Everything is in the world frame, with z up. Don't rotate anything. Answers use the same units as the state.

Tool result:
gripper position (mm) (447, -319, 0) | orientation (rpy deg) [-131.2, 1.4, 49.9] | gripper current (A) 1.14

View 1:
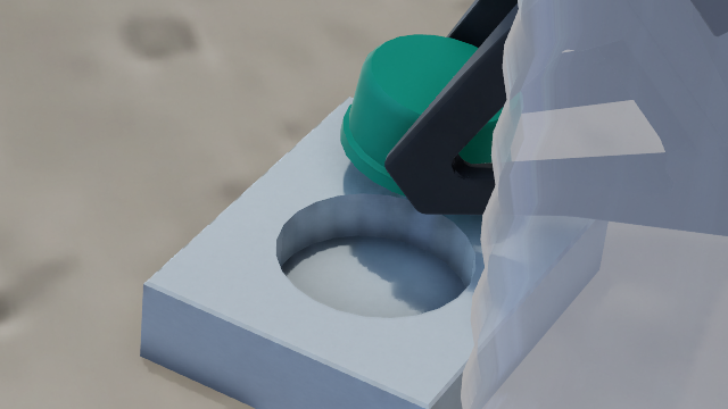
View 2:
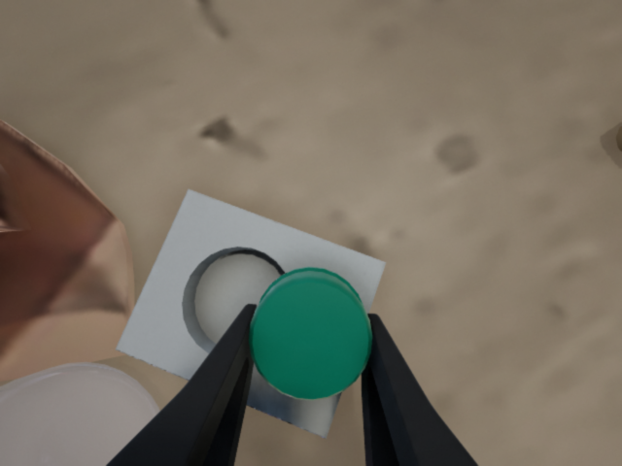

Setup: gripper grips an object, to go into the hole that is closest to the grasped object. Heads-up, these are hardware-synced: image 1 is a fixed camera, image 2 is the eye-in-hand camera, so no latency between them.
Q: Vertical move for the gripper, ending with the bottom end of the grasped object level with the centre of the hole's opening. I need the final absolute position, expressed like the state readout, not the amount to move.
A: (447, -319, -8)
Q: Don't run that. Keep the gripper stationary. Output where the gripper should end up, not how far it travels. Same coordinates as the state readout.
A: (447, -319, 0)
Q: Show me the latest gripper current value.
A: 1.14 A
